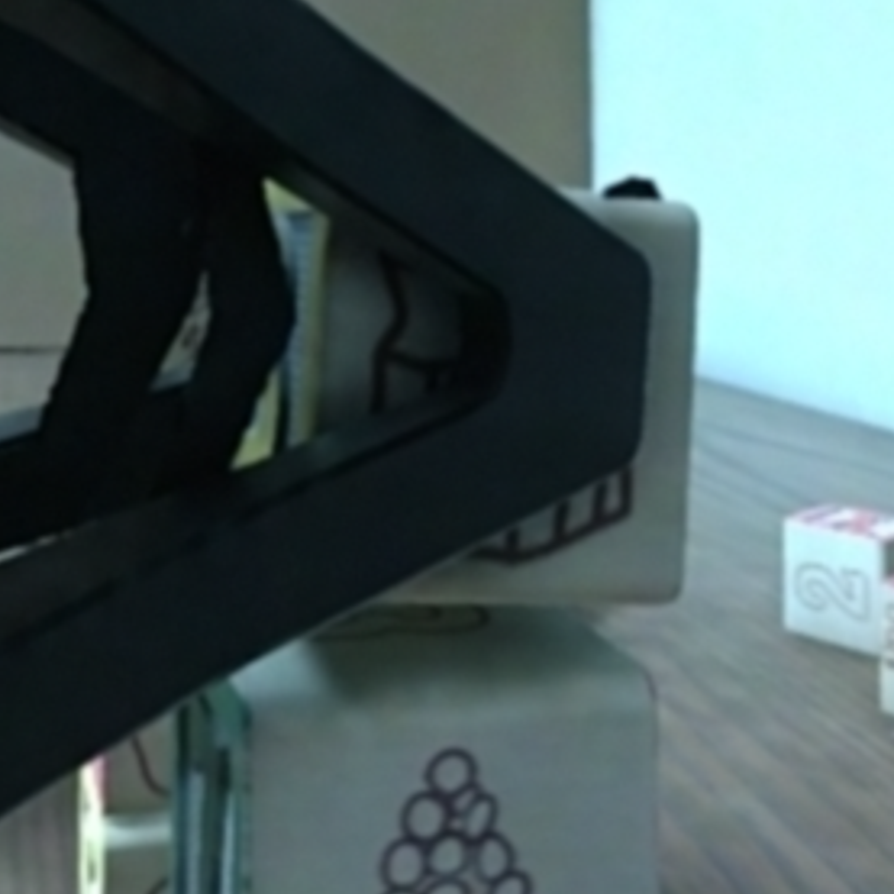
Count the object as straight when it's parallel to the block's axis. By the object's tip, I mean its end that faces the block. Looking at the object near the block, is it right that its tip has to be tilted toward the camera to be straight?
No
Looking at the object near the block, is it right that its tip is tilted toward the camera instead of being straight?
Yes
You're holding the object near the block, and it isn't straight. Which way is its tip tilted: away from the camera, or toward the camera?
toward
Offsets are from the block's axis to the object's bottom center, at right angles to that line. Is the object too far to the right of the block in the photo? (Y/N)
Y
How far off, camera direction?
1.4 mm too far from the camera.
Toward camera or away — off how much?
1.4 mm away from the camera.
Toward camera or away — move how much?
1.4 mm toward the camera.
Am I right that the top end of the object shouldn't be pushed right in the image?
Yes
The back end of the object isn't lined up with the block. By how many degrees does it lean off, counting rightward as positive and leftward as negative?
+4.0°
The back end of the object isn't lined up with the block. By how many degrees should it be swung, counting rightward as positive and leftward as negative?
-4.0°
